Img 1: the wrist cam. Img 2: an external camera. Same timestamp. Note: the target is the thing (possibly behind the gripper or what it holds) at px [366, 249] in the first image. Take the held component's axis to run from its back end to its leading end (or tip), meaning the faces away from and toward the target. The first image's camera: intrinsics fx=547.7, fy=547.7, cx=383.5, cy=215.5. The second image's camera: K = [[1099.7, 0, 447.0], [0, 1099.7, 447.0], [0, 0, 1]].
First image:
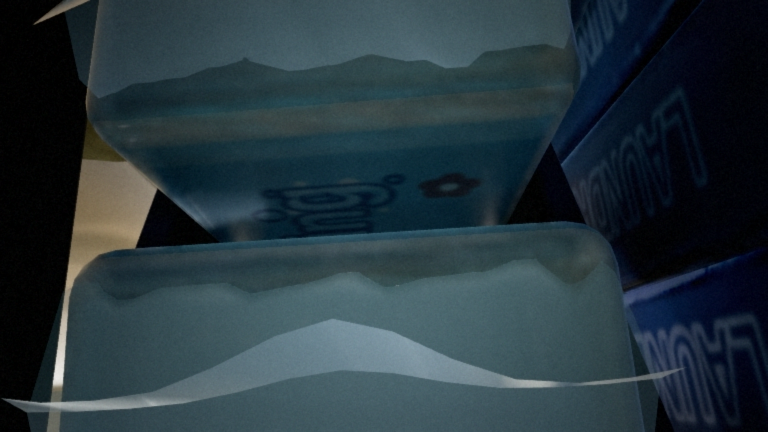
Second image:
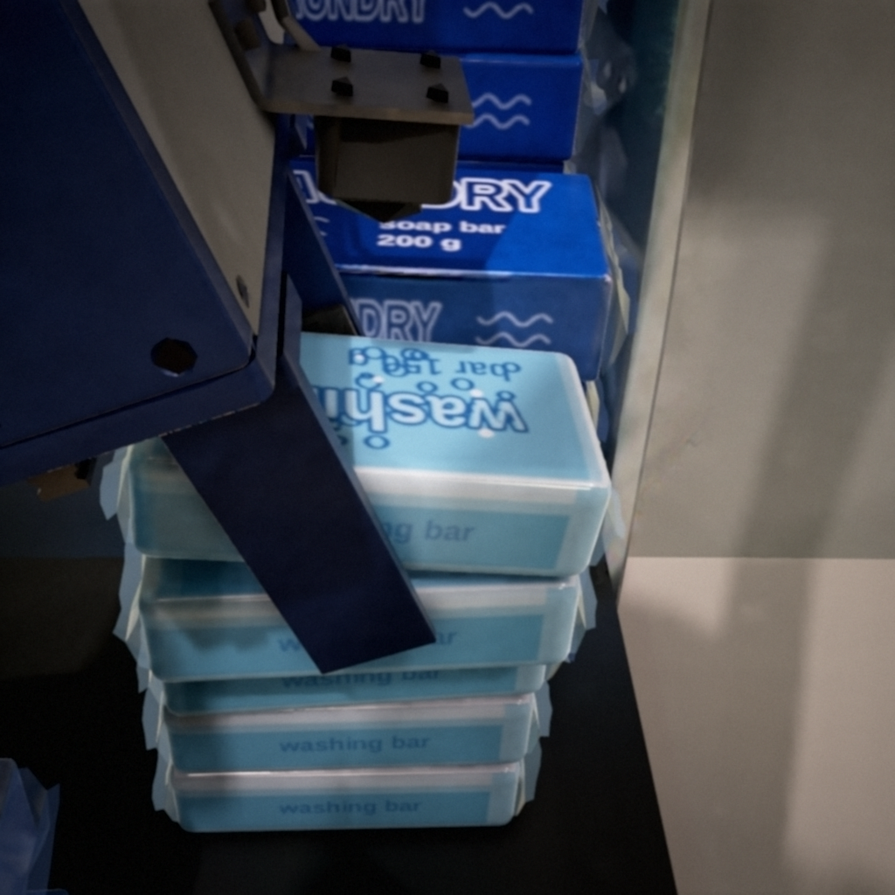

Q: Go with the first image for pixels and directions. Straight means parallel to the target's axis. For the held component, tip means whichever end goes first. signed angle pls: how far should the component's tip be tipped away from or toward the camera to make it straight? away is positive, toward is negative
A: +6°
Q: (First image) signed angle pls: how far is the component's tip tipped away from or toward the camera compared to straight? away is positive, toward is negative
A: -6°
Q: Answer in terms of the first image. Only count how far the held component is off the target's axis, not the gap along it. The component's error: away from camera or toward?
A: Away from the camera.
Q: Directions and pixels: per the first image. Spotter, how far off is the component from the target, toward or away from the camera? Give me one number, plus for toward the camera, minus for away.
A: -0.7 mm
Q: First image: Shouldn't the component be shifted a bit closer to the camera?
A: Yes
